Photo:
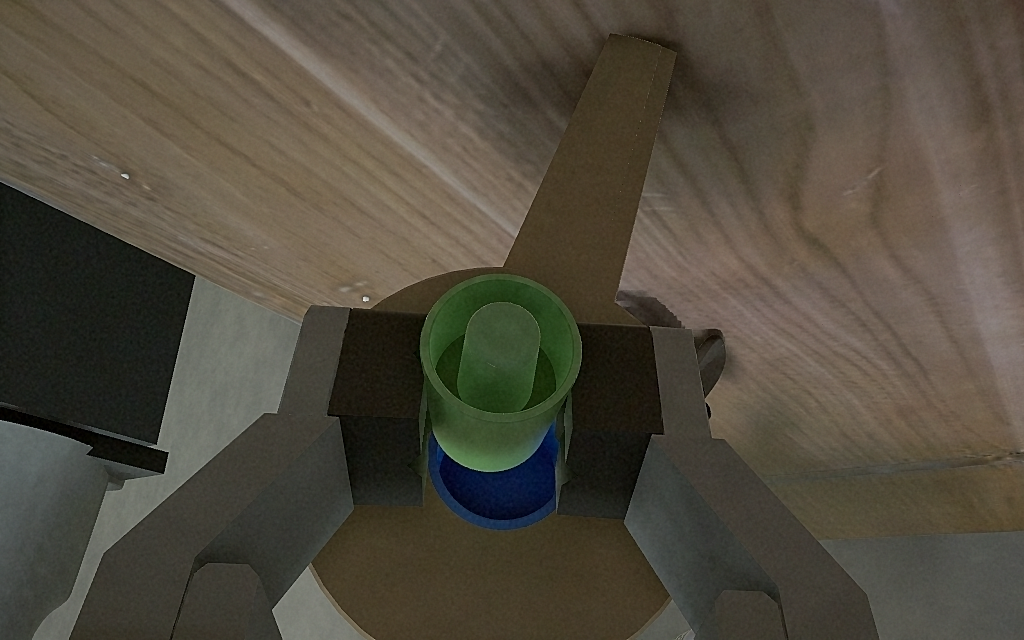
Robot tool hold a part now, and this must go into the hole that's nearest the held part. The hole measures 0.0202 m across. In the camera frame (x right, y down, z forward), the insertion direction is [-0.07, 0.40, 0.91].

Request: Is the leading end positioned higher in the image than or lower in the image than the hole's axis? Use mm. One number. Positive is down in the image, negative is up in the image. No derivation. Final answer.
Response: -0.5

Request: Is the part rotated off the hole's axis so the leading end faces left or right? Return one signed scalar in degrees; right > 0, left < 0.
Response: -1

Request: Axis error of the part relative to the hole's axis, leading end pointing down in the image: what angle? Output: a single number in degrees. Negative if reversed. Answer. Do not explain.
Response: +1

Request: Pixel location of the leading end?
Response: [489, 414]

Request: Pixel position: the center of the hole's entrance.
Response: [502, 453]

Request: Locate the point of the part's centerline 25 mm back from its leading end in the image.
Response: [502, 340]

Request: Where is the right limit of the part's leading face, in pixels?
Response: [548, 415]

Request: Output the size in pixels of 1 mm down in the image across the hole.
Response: 6.4

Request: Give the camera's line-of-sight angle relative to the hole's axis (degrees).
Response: 15°

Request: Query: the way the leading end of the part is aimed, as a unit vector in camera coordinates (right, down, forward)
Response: [-0.08, 0.42, 0.91]

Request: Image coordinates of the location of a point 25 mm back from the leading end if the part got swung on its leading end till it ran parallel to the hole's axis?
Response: [499, 343]

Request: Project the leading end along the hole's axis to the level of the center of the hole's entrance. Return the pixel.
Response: [484, 450]
